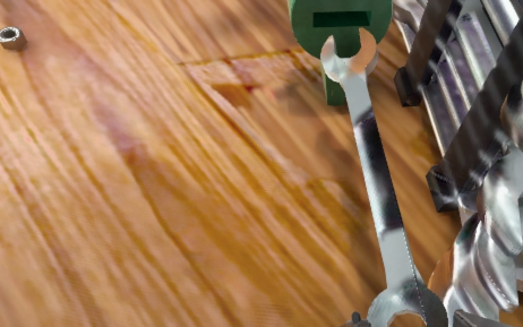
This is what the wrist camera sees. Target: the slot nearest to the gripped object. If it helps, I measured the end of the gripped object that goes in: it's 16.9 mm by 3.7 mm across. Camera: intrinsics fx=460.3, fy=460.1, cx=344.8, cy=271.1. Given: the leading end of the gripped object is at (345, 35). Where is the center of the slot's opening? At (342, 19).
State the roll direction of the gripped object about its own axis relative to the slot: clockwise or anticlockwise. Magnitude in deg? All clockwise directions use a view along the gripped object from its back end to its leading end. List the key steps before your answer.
Across its leading end, its midline runs from (327, 41) to (364, 29)
Matched to the slot, that would run from (326, 36) to (364, 34)
So it's rolled about 18° anticlockwise
Final answer: Anticlockwise, 18°
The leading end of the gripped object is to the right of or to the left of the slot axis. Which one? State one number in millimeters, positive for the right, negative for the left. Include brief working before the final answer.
Leading end at (345, 35), slot at (342, 19)
Gap along the axis ≈ 7.9 mm
Pushed straight in, it lands at (341, 19)
Its miss has a component of 0.3 px to the left
Scale that way ≈ 3.24 px/mm
Offset = 0.3 / 3.24 = 0.1 mm
Final answer: -0.1
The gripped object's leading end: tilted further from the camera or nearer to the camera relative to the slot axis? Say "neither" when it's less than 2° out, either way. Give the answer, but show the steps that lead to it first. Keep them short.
If it were straight, the gripped object would be seen about 37° from end-on
It's seen about 43° from end-on
Its back end leans 43 - 37 = 6° further from the camera, so its leading end points nearer to the camera
Final answer: Nearer
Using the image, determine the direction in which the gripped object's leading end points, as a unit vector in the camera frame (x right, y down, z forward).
[-0.17, -0.92, 0.35]
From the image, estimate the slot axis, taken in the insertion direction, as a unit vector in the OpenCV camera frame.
[-0.15, -0.89, 0.44]
